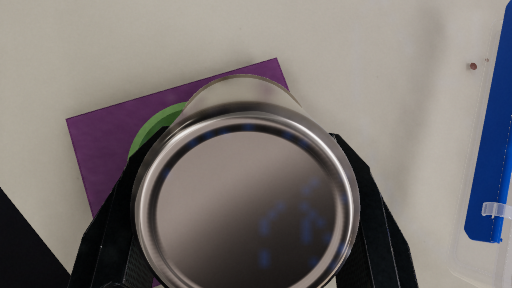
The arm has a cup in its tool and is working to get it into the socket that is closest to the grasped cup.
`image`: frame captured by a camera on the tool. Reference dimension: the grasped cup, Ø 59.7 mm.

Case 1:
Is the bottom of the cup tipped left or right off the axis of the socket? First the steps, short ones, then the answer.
Bottom at [243, 143]
50 mm back along its center line: [245, 178]
If it were straight, that would be at [255, 112]
The difference has a component of 9.2 px left
At about 3.44 px/mm, that's 9.2 / 3.44 = 2.7 mm
Its upper end leans asin(2.7 / 50) = 3° that way, so its bottom points right
Final answer: right

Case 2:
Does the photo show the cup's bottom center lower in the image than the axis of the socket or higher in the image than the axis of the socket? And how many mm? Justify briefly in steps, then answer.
Bottom at [243, 143], socket at [197, 166]
Gap along the axis ≈ 24.2 mm
Pushed straight in, it lands at [240, 152]
Its miss has a component of 14.7 px up in the image
Scale that way ≈ 1.96 px/mm
Offset = 14.7 / 1.96 = 7.5 mm
Final answer: higher, 7.5 mm

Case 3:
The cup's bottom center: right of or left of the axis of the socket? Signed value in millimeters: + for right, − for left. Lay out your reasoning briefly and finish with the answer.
Bottom at [243, 143], socket at [197, 166]
Gap along the axis ≈ 24.2 mm
Pushed straight in, it lands at [240, 152]
Its miss has a component of 42.9 px right
Scale that way ≈ 1.99 px/mm
Offset = 42.9 / 1.99 = 21.6 mm
Final answer: 21.6

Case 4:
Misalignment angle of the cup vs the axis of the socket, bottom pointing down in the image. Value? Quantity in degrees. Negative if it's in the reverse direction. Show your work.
Bottom at [243, 143]
50 mm back along its center line: [245, 178]
If it were straight, that would be at [255, 112]
The difference has a component of 63.8 px down in the image
At about 3.4 px/mm, that's 63.8 / 3.4 = 18.8 mm
Its upper end leans asin(18.8 / 50) = 22° that way, so its bottom points up in the image
Final answer: -22

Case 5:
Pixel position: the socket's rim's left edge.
[134, 165]

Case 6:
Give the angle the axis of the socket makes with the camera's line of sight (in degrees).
8°

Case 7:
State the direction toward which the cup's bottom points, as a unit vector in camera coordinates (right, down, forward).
[-0.05, -0.20, 0.98]

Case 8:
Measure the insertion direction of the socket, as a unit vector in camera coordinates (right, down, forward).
[-0.11, 0.18, 0.98]

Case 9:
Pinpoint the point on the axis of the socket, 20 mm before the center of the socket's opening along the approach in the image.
[194, 161]
